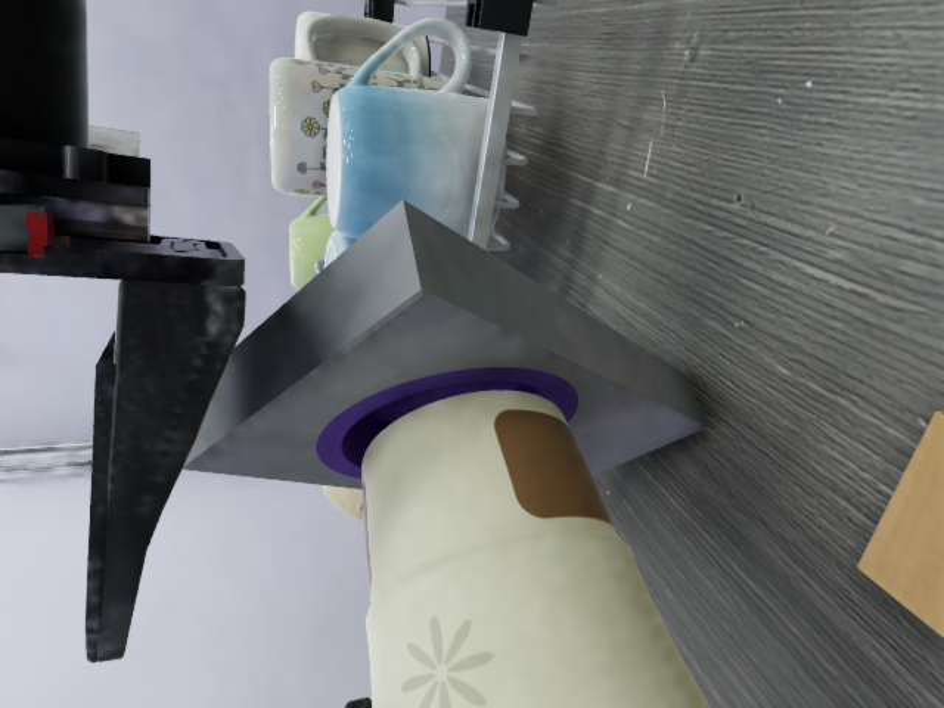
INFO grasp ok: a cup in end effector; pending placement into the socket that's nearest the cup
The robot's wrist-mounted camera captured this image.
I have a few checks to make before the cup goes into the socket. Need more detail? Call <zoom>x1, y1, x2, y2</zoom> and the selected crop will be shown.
<zoom>240, 170, 760, 690</zoom>
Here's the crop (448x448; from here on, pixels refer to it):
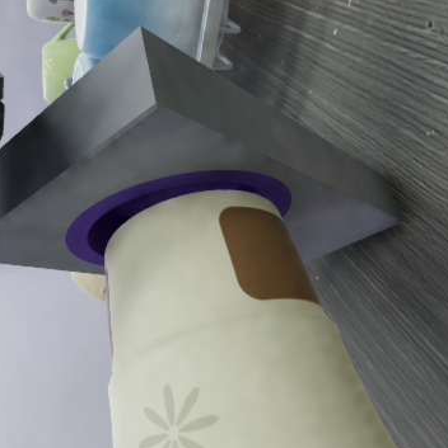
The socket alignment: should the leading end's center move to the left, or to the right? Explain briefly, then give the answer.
Leading end at [194, 237], socket at [181, 227]
Gap along the axis ≈ 7.6 mm
Pushed straight in, it lands at [190, 218]
Its miss has a component of 10.3 px to the right
Scale that way ≈ 2.66 px/mm
Offset = 10.3 / 2.66 = 3.9 mm
Answer: left
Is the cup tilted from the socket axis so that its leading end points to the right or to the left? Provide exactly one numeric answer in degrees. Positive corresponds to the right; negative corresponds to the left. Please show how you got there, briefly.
Leading end at [194, 237]
50 mm back along its center line: [228, 379]
If it were straight, that would be at [226, 384]
The difference has a component of 3.0 px to the right
At about 3.24 px/mm, that's 3.0 / 3.24 = 0.9 mm
Its tail end leans asin(0.9 / 50) = 1° that way, so its leading end points to the left
Answer: -1
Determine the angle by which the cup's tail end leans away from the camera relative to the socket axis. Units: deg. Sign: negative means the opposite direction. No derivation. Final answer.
-8
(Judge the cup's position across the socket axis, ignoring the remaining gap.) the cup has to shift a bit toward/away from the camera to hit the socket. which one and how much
away, 6.9 mm
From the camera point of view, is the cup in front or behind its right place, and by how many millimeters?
In front, 6.9 mm
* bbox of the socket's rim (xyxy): [87, 181, 271, 261]
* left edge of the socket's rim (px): [89, 247]
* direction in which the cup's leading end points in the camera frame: [-0.21, -0.77, 0.60]
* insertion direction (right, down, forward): [-0.20, -0.85, 0.49]
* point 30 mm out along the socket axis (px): [197, 304]
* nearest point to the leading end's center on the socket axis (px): [185, 245]
